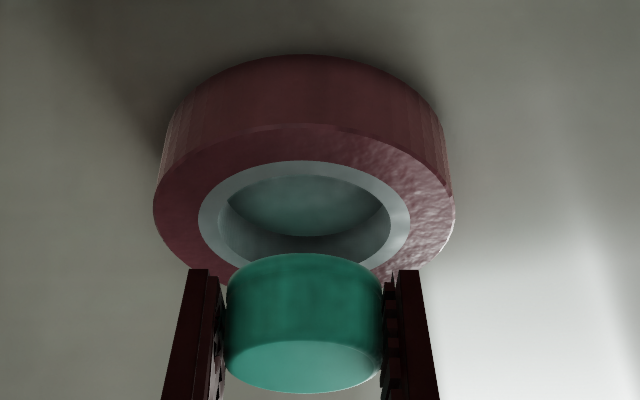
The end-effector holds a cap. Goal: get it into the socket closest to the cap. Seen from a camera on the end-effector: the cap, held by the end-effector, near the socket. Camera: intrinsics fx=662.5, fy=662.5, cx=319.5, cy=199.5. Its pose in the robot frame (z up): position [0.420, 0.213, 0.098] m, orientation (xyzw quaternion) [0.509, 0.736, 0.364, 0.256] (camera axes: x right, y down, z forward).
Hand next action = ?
Swing the cap's rear end 2.0 degrees nearer to the camera, pivoting on its leading end. Move the cap 11.1 mm nearer to the camera. Then slide it straight in.
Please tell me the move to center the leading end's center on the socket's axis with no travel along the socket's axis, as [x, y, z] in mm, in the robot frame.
[-10.4, -3.9, 0.0]
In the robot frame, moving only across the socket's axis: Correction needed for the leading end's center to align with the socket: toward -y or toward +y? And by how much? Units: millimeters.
3.9 mm -y
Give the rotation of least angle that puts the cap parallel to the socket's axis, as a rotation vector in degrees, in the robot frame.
[1, -2, 0]
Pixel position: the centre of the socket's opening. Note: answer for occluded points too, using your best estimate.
[304, 229]
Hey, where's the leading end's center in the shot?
[304, 292]
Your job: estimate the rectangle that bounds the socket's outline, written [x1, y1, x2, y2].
[217, 174, 390, 273]
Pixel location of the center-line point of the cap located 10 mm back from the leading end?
[303, 335]
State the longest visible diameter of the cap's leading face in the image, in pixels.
155
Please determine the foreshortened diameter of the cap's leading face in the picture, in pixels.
71
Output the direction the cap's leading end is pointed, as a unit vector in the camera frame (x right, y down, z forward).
[0.00, -0.82, 0.57]
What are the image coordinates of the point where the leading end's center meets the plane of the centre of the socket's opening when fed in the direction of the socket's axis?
[305, 257]
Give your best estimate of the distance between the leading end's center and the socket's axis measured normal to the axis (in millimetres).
11.1
